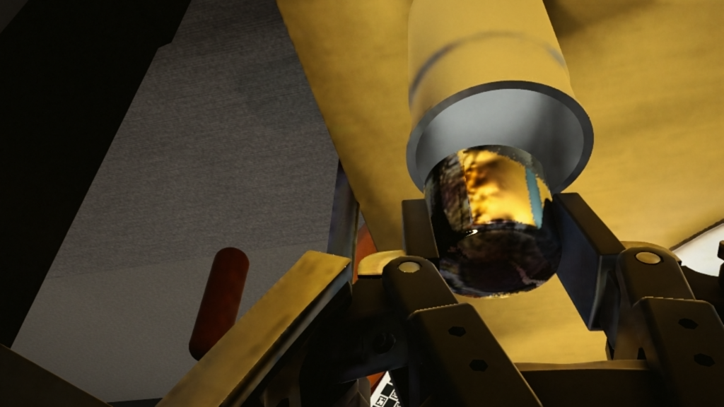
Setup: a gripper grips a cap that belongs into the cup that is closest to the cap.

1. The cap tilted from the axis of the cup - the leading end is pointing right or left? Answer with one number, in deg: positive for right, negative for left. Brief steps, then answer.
Leading end at [483, 185]
30 mm back along its center line: [494, 265]
If it were straight, that would be at [495, 264]
The difference has a component of 1.1 px left
At about 3.68 px/mm, that's 1.1 / 3.68 = 0.3 mm
Its back end leans asin(0.3 / 30) = 1° that way, so its leading end points right
Answer: 1
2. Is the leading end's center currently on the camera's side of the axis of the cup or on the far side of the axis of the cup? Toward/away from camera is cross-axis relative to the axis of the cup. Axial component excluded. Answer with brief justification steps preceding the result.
Leading end at [483, 185], cup at [497, 153]
Gap along the axis ≈ 9.4 mm
Pushed straight in, it lands at [480, 164]
Its miss has a component of 8.3 px away from the camera
Scale that way ≈ 2.23 px/mm
Offset = 8.3 / 2.23 = 3.7 mm
Answer: far side
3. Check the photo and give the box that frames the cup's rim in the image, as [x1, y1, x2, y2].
[415, 87, 581, 207]
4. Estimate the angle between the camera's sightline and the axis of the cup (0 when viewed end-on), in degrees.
44 deg
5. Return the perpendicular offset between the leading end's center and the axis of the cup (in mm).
6.8 mm
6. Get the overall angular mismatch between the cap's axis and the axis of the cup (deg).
2 deg
